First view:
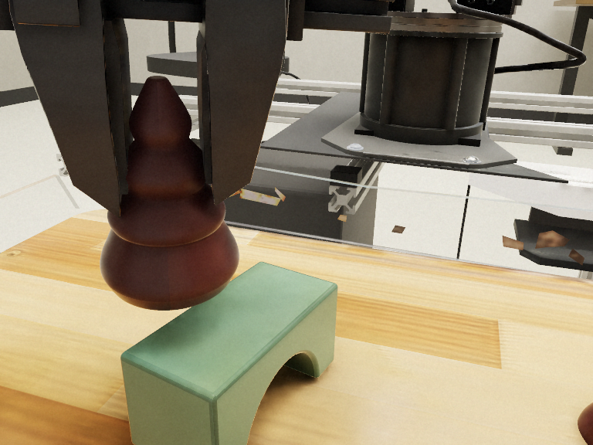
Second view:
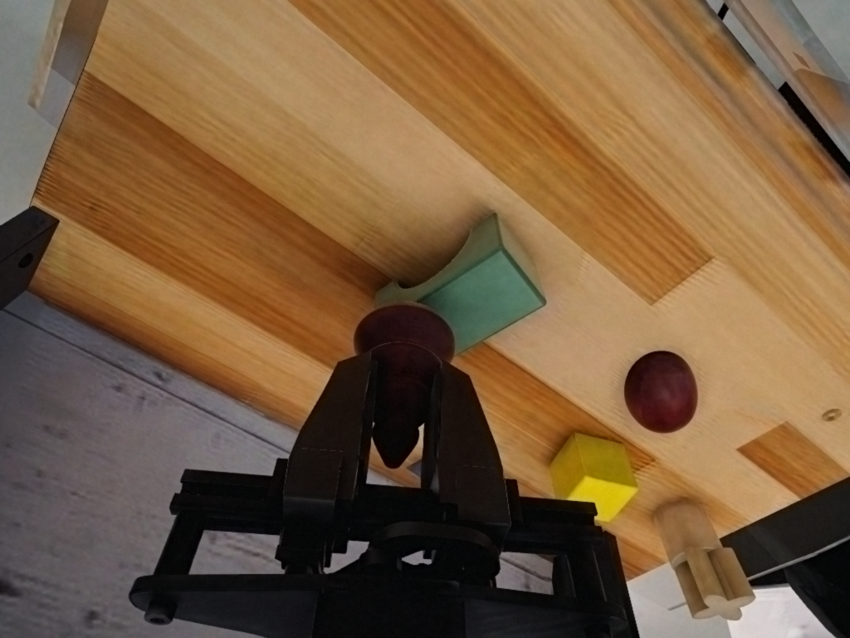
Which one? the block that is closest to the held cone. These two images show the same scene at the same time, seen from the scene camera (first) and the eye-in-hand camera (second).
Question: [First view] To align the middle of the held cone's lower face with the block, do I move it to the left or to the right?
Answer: right
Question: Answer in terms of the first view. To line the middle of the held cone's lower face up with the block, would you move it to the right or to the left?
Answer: right
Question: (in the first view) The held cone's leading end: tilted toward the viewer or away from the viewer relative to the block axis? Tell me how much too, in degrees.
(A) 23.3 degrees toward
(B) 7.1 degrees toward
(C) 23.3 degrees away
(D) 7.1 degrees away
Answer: D
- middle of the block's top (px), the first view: x=242, y=313
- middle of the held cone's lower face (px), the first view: x=173, y=277
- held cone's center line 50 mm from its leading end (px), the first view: x=157, y=84
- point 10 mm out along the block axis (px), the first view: x=241, y=281
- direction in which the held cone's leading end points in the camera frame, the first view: [-0.05, 0.87, 0.49]
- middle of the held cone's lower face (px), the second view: x=405, y=332
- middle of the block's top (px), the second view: x=455, y=319
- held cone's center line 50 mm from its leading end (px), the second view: x=393, y=460
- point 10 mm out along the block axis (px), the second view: x=455, y=336
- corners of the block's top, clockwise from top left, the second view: x=366, y=333, x=502, y=245, x=549, y=305, x=416, y=380
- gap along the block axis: 1.3 cm
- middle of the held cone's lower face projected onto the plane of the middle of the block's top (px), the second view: x=407, y=311
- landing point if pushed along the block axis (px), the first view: x=176, y=318
